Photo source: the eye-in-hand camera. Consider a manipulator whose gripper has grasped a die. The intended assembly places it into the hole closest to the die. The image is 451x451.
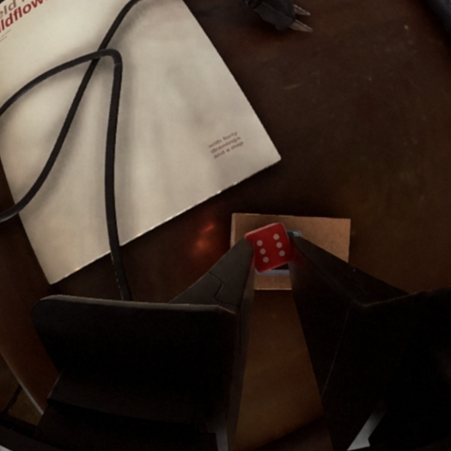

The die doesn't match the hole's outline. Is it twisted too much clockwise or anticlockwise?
anticlockwise

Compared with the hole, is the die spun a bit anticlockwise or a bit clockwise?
anticlockwise

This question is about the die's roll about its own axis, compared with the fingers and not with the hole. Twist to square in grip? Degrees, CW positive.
+20°

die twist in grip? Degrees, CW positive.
-20°

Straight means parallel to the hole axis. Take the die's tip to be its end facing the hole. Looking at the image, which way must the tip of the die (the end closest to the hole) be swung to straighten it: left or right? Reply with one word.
left

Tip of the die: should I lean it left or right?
Left.

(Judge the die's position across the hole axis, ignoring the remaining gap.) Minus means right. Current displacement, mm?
5.6 mm

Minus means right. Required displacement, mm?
-5.6 mm

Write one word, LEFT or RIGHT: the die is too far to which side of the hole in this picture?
LEFT

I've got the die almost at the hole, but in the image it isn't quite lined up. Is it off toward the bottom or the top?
top

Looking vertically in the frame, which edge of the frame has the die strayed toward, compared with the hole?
The top edge

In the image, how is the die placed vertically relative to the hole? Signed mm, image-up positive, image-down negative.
+3.1 mm
